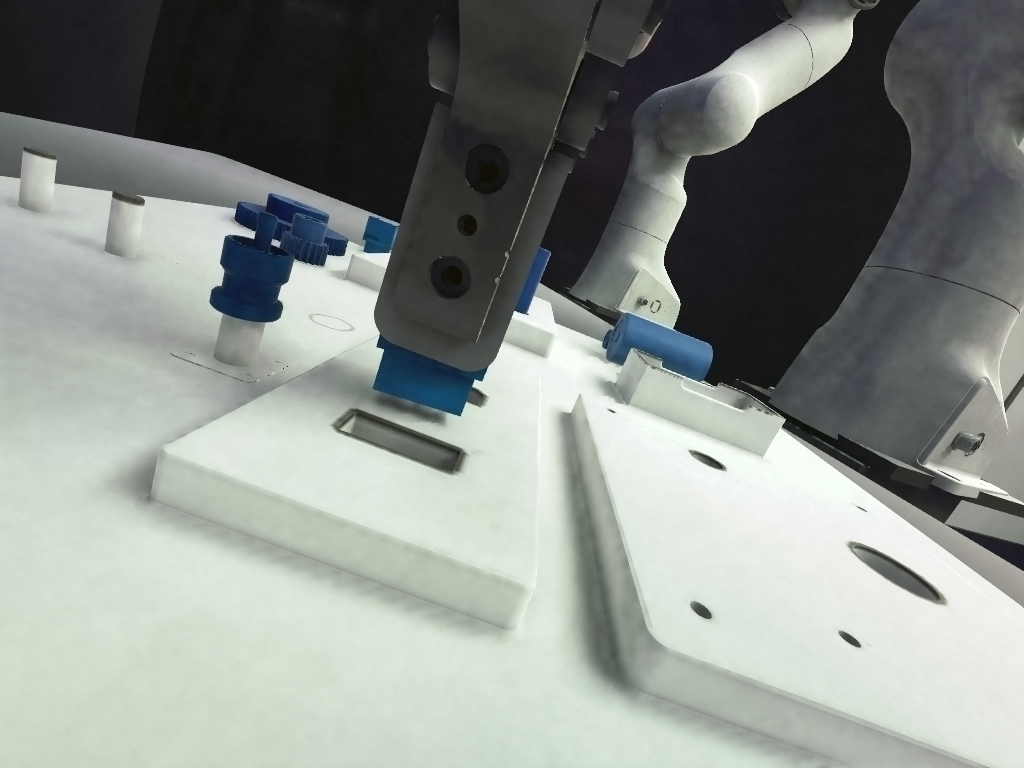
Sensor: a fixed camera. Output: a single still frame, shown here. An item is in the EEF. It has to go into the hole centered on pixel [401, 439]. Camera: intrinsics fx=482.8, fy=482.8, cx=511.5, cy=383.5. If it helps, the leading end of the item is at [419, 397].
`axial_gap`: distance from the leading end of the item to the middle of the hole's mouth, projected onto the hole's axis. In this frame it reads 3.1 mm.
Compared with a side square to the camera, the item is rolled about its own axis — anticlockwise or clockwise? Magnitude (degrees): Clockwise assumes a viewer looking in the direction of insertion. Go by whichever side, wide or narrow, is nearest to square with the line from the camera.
1.8 deg anticlockwise
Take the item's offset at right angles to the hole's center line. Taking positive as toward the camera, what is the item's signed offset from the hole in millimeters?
-14.0 mm
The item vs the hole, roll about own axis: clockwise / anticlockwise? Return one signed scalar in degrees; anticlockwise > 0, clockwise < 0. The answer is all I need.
+8.9
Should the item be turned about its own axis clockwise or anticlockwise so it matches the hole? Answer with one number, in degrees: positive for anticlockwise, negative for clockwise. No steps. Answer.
-8.9
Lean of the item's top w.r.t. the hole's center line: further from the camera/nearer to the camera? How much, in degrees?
0.0 deg
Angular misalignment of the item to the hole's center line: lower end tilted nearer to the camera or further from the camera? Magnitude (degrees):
0.0 deg
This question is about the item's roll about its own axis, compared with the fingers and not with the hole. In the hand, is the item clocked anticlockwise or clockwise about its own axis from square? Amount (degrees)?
7.8 deg anticlockwise
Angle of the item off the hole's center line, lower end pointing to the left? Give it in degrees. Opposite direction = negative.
0.0
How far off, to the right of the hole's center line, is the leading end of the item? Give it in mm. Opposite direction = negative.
+0.5
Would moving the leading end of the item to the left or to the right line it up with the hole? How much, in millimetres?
0.5 mm left
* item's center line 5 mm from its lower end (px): [426, 375]
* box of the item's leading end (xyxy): [372, 378, 461, 417]
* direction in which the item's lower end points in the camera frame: [-0.36, 0.89, 0.27]
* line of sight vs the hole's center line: 64.0 deg
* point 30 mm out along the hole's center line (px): [458, 275]
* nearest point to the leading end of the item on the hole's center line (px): [407, 424]
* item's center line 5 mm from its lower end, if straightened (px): [427, 375]
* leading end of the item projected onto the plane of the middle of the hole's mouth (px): [414, 411]
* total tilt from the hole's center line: 0.1 deg
